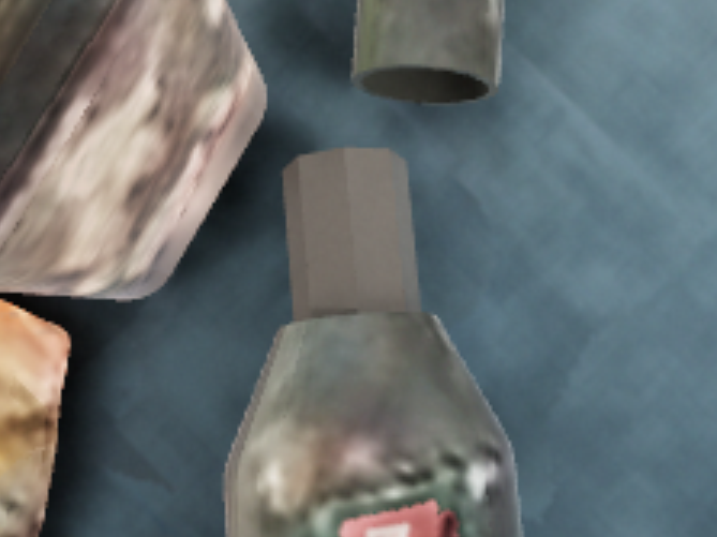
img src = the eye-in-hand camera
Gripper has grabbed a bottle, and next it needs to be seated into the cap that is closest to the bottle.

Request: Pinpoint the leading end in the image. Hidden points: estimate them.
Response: (344, 164)
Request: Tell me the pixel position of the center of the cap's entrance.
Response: (425, 86)
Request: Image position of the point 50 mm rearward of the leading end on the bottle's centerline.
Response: (366, 444)
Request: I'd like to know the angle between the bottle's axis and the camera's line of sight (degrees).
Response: 74°
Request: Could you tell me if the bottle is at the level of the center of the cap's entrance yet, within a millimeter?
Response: no
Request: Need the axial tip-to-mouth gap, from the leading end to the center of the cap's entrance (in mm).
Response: 16.4 mm
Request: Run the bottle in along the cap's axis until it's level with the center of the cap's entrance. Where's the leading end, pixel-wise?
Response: (350, 76)
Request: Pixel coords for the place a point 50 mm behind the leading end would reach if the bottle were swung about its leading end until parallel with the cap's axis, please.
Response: (324, 443)
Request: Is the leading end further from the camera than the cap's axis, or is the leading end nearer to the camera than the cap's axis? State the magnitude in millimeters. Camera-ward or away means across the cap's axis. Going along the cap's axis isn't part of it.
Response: Can't tell exactly from this view: somewhere between 5.0 mm nearer and 5.0 mm further. A closer look or another angle would help.
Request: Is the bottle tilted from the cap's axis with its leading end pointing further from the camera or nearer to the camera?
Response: further
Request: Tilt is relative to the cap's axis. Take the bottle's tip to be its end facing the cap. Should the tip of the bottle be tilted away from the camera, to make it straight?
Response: No
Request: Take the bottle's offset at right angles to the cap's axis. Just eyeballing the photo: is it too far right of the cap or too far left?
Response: It's too far left.
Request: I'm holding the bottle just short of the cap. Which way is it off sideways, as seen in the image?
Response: Left.
